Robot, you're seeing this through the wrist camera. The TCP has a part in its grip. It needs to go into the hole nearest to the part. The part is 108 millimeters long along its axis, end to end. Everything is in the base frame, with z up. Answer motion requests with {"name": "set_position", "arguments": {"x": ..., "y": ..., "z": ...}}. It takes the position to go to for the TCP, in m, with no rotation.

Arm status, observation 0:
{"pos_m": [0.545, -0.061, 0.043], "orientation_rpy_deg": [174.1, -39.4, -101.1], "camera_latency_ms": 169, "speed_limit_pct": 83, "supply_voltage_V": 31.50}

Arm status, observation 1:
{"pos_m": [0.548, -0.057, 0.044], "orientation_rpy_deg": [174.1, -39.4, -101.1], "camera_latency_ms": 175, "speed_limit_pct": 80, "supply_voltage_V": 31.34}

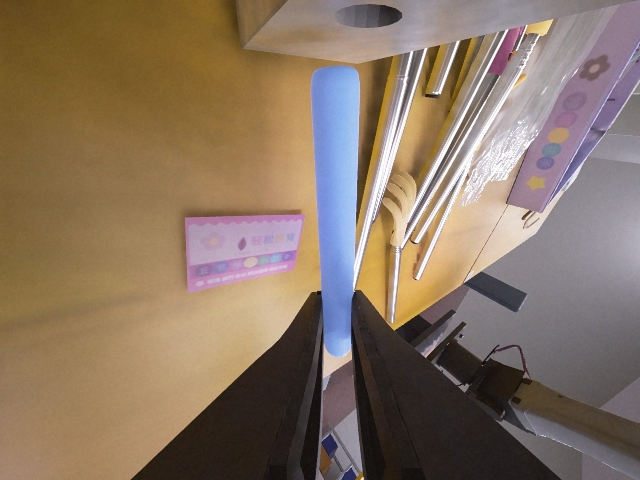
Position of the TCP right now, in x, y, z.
[0.548, -0.057, 0.044]
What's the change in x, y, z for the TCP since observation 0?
[0.003, 0.004, 0.001]
